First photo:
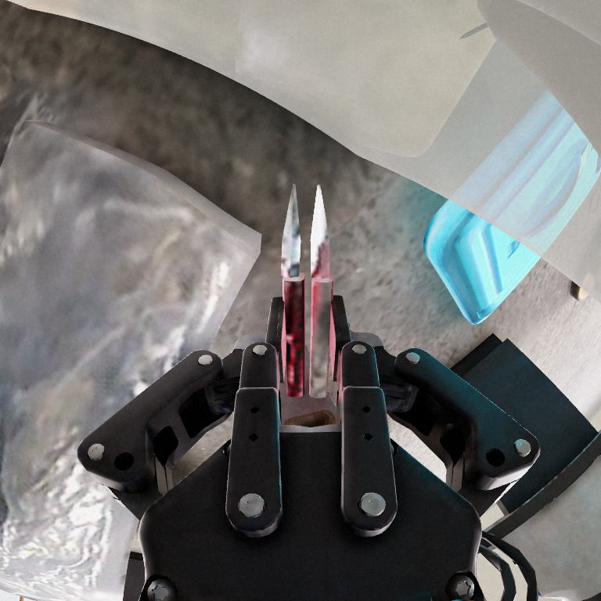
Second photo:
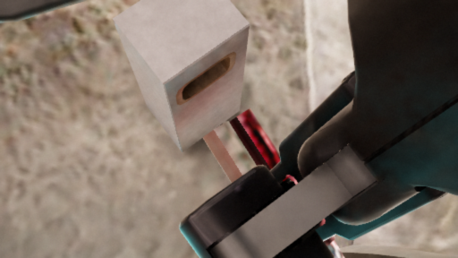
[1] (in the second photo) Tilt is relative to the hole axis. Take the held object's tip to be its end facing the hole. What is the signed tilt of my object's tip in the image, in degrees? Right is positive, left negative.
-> 6°
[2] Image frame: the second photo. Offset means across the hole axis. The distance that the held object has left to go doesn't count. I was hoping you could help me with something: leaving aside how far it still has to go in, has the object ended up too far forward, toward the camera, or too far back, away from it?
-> back
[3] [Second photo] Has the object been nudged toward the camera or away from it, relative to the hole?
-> Away from it
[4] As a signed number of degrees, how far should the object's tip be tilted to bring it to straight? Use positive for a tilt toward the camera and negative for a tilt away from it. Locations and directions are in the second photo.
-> -10°
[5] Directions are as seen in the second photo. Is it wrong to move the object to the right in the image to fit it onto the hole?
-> No
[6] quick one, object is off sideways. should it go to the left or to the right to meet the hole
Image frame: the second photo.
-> to the right
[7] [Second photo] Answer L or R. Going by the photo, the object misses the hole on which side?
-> L
